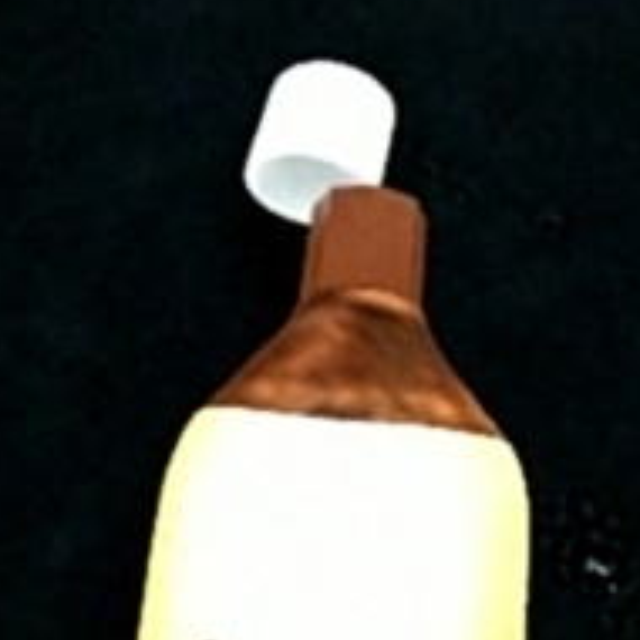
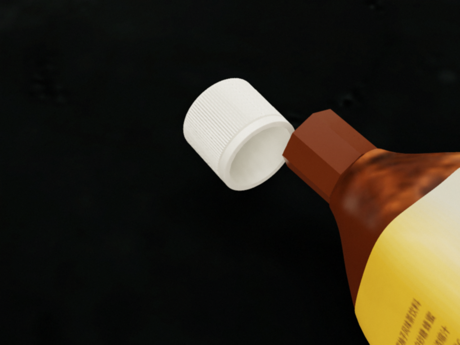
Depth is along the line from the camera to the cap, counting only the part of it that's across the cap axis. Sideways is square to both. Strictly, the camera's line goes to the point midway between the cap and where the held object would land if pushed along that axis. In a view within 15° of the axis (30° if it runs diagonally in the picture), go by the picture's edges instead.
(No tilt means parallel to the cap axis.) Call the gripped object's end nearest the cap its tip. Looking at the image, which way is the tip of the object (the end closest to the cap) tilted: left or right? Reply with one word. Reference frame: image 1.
left
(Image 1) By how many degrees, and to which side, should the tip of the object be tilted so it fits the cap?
6° to the right
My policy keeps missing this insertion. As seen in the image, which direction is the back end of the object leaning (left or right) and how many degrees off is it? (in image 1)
Right, 6 degrees
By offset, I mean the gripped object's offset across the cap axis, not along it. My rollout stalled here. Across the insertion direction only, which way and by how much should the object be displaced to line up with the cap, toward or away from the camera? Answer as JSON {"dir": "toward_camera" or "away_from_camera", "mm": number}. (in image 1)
{"dir": "away_from_camera", "mm": 7.6}
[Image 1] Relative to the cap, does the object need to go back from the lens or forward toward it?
Back from the lens, 7.6 mm.
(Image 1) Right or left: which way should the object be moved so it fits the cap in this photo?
left
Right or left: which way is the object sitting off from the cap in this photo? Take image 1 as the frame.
right
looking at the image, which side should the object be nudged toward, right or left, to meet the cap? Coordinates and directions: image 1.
left
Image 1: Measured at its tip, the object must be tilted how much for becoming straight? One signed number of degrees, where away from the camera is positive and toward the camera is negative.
+2°
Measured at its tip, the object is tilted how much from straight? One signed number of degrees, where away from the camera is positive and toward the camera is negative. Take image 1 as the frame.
-2°
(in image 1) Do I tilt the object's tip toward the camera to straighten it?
No.
